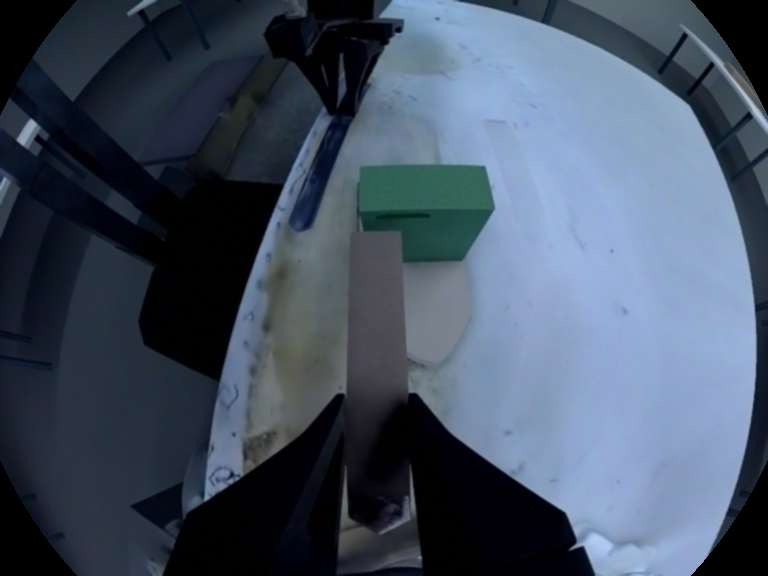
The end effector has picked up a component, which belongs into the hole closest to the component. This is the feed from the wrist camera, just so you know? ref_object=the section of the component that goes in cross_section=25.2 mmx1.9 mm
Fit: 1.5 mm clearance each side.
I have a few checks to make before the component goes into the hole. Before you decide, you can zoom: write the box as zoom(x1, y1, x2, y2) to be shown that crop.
zoom(220, 170, 520, 470)
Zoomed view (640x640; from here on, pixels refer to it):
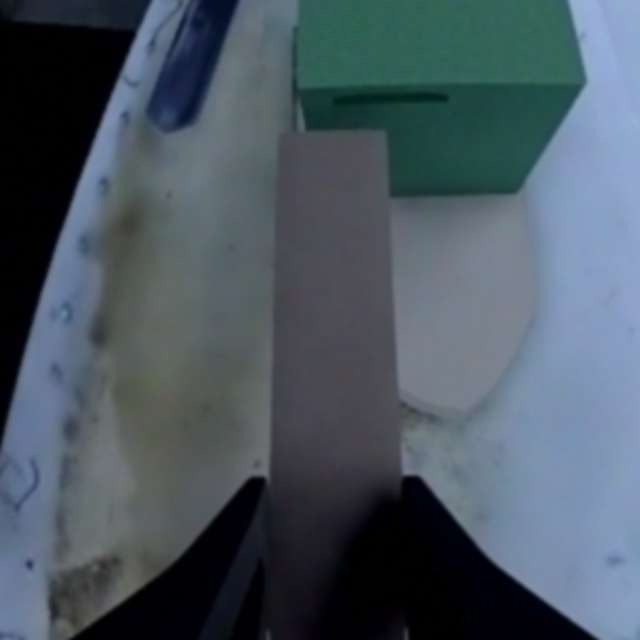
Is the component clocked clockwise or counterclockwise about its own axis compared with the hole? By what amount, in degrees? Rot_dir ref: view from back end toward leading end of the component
1° clockwise
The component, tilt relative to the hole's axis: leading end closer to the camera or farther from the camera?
Farther
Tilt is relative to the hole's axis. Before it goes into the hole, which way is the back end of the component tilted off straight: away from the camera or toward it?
The back end is tilted 10° toward the camera.
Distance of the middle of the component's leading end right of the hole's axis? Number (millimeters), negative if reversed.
-14.0
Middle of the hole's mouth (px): (390, 98)
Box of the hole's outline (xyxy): [331, 92, 447, 105]
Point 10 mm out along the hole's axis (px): (392, 135)
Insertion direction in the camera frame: [-0.03, -0.97, 0.25]
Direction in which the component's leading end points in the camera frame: [-0.02, -0.91, 0.42]
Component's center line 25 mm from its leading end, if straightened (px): (334, 235)
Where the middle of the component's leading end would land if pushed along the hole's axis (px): (331, 98)
